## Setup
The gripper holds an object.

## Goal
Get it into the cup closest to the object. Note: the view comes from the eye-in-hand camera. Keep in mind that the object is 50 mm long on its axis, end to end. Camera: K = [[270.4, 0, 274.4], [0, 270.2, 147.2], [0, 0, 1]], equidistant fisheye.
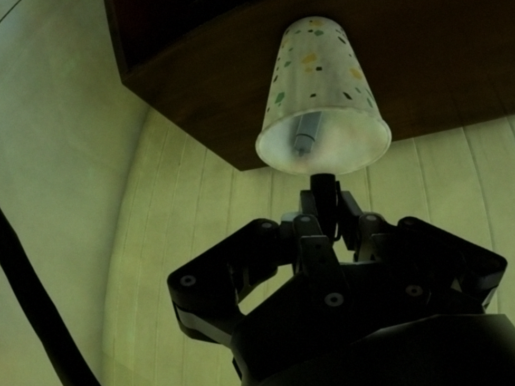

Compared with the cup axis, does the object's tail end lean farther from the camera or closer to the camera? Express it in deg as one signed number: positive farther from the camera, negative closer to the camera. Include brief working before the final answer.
If it were straight, the object would be seen about 66° from end-on
It's seen about 75° from end-on
Its tail end leans 75 - 66 = 9° farther from the camera, so its leading end points closer to the camera
So: 9
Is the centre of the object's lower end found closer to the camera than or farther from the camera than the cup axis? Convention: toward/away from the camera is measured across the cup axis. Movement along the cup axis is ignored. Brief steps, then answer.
Leading end at [322, 176], cup at [323, 149]
Gap along the axis ≈ 15.4 mm
Pushed straight in, it lands at [321, 156]
Its miss has a component of 6.7 px farther from the camera
Scale that way ≈ 0.71 px/mm
Offset = 6.7 / 0.71 = 9.4 mm
So: farther
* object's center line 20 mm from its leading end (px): [323, 206]
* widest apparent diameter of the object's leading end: 26 px
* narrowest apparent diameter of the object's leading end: 7 px
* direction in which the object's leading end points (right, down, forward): [0.02, -0.93, 0.37]
